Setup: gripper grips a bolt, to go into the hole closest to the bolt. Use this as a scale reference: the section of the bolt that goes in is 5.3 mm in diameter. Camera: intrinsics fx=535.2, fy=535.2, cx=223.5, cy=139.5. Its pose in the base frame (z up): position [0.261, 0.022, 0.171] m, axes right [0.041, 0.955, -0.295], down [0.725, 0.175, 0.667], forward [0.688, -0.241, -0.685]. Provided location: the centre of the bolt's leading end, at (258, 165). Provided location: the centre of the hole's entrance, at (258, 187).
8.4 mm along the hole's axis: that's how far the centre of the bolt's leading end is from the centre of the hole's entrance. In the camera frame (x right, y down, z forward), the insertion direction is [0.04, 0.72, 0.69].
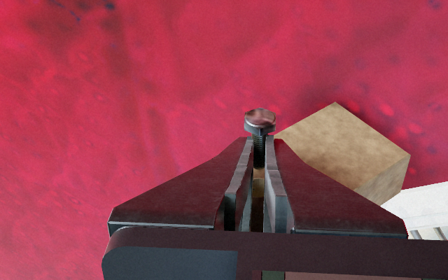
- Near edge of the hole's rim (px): (258, 197)
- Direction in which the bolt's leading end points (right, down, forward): [0.02, 0.78, 0.63]
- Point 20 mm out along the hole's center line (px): (258, 145)
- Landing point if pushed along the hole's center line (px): (258, 182)
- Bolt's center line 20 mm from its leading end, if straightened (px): (259, 120)
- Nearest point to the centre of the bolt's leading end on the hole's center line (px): (258, 170)
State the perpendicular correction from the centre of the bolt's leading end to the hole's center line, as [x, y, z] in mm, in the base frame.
[0.0, 0.6, 2.5]
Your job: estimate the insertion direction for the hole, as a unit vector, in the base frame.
[1.00, 0.00, 0.00]
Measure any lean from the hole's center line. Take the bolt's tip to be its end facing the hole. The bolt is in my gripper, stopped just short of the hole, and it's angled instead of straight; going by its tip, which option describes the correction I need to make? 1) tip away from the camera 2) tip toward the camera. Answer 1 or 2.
1
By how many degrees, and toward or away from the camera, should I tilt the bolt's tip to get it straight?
4 degrees, away from the camera.
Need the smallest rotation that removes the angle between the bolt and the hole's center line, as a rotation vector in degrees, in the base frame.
[0, 4, 0]
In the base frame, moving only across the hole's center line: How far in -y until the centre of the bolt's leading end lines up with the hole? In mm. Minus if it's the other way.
-1
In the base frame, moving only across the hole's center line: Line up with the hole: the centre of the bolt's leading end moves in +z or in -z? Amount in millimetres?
+z, 2 mm
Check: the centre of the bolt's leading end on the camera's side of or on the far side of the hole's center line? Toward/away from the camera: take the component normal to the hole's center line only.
Far side
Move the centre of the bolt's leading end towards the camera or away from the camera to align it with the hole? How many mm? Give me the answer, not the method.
Towards, 3 mm
